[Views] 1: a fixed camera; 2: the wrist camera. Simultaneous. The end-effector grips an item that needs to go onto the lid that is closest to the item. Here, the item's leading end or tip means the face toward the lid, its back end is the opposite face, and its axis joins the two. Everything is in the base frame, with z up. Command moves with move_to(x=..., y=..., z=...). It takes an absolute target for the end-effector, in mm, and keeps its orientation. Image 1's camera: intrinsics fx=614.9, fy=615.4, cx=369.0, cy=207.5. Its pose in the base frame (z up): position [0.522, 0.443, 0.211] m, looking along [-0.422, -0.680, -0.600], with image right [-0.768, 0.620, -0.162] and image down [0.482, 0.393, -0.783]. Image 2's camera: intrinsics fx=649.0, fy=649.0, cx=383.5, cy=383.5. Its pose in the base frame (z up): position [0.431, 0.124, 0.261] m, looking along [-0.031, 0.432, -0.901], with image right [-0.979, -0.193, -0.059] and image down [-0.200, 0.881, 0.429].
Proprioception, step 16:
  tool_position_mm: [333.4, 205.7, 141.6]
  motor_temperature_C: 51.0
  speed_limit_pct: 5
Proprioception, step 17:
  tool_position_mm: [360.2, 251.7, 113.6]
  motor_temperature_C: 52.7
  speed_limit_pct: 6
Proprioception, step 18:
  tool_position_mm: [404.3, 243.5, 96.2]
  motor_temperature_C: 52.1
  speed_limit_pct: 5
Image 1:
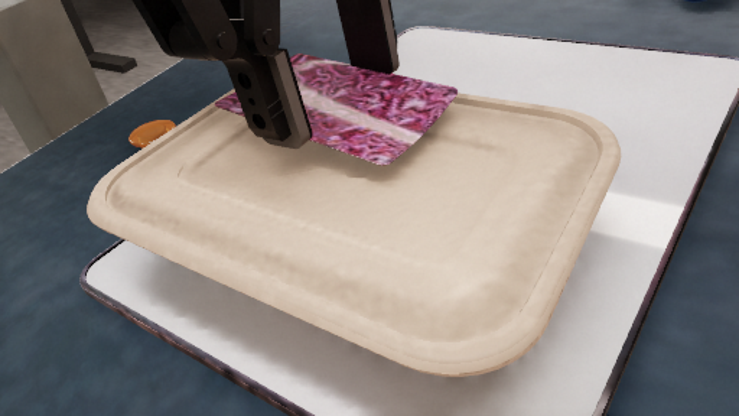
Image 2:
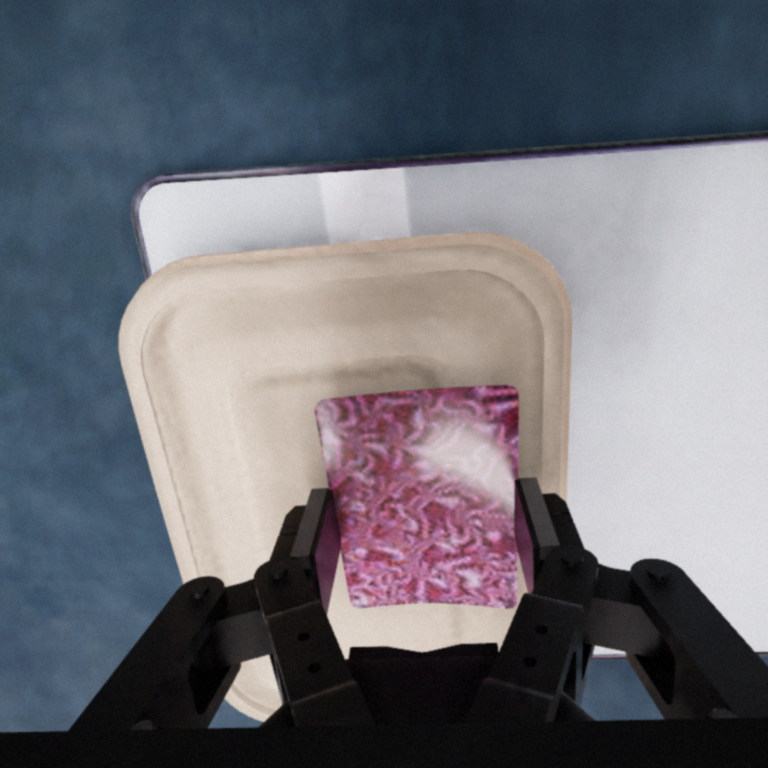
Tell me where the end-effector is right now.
[404.3, 243.5, 96.2]

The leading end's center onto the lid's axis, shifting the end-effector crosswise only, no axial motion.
move_to(x=423.4, y=268.4, z=96.2)

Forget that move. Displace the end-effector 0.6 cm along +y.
move_to(x=404.3, y=249.5, z=96.2)
